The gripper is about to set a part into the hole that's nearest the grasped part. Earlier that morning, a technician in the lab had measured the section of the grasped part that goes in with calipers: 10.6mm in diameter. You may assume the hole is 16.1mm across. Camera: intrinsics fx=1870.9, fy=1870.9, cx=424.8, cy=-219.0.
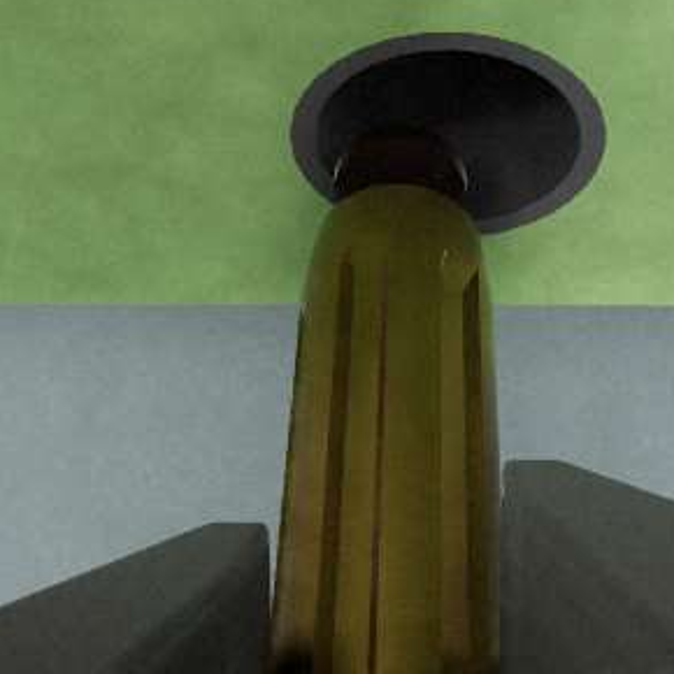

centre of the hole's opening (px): (447, 140)
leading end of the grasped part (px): (400, 176)
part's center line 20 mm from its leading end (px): (393, 418)
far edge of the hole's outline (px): (445, 223)
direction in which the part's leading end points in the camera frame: [0.00, -0.43, 0.91]
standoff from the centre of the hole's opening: 1 mm
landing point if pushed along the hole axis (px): (400, 159)
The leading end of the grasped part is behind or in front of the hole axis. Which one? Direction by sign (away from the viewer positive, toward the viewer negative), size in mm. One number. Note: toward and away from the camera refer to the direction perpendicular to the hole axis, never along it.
2
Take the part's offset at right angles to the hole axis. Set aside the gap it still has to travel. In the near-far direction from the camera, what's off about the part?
It's too far from the camera.
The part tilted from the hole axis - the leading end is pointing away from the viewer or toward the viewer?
away
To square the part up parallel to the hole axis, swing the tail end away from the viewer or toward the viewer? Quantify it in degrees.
14.2 deg away
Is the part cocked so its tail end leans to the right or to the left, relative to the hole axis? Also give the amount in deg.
0.4 deg right
